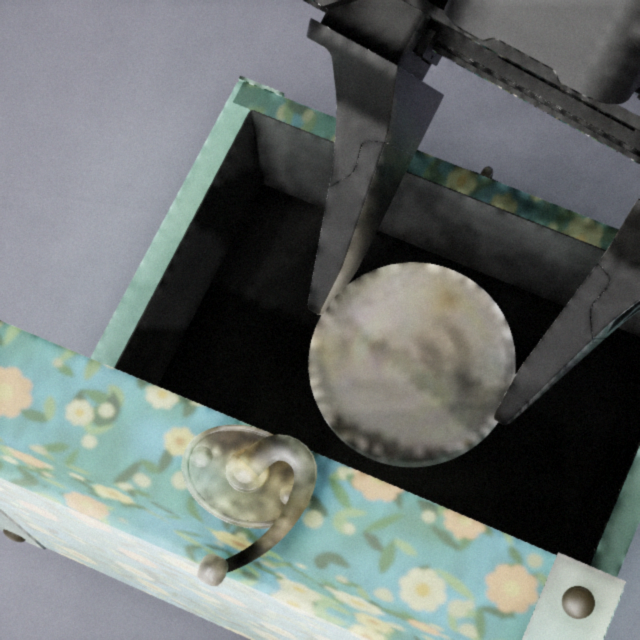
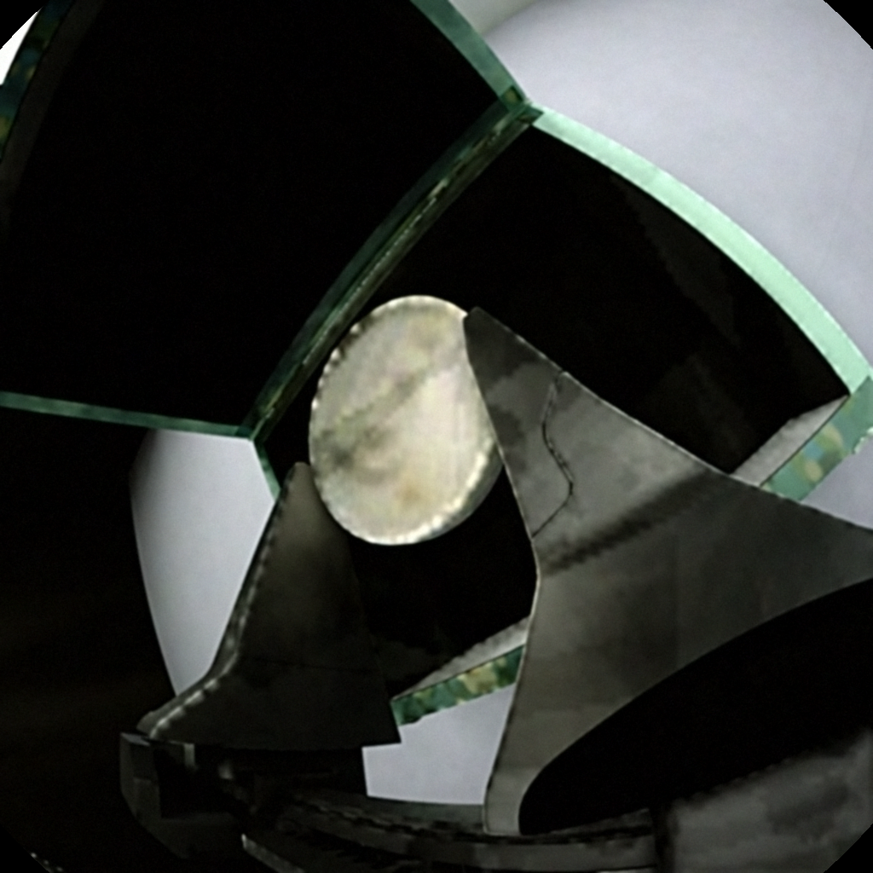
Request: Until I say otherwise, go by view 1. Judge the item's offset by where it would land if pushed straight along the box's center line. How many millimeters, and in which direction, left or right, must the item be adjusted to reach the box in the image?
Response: 3.7 mm, left
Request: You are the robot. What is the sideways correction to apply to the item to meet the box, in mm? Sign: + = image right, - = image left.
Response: -3.7 mm
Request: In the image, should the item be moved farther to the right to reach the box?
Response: No
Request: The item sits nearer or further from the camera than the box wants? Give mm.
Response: Nearer, 8.5 mm.
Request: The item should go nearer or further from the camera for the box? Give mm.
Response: Further, 8.5 mm.
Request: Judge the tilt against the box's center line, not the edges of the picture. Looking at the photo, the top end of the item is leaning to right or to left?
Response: left
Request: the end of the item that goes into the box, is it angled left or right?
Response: right
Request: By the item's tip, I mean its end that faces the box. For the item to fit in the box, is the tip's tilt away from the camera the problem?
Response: Yes
